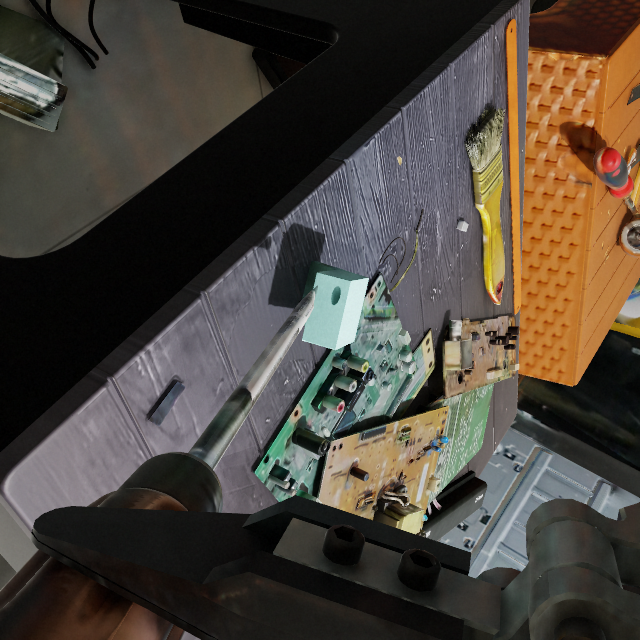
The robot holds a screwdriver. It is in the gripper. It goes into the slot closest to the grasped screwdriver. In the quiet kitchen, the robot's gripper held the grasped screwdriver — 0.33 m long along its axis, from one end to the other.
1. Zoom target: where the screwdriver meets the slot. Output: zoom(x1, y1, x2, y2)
zoom(280, 230, 380, 330)
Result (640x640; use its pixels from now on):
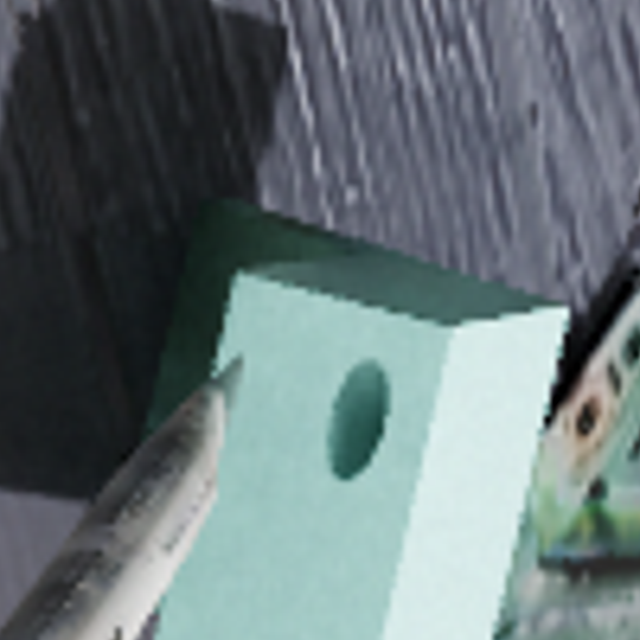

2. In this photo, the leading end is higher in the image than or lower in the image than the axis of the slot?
higher

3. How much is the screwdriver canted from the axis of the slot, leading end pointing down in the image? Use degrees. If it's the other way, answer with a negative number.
-10

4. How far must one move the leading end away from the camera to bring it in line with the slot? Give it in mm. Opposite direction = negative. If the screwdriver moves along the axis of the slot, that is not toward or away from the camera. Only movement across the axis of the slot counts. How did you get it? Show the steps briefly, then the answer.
Leading end at [233, 390], slot at [357, 420]
Gap along the axis ≈ 10.6 mm
Pushed straight in, it lands at [276, 382]
Its miss has a component of 70.7 px away from the camera
Scale that way ≈ 12.25 px/mm
Offset = 70.7 / 12.25 = 5.8 mm
So: -5.8

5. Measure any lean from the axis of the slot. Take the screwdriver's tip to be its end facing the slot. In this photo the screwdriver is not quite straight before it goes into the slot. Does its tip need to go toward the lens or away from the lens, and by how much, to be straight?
Toward the lens, 9°

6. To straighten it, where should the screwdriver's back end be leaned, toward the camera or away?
It should be leaned away from the camera.

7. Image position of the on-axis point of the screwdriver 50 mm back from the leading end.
[134, 537]

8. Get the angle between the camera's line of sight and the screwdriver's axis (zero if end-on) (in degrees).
13°

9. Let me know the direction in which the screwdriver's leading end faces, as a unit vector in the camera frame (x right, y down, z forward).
[0.13, -0.23, 0.97]
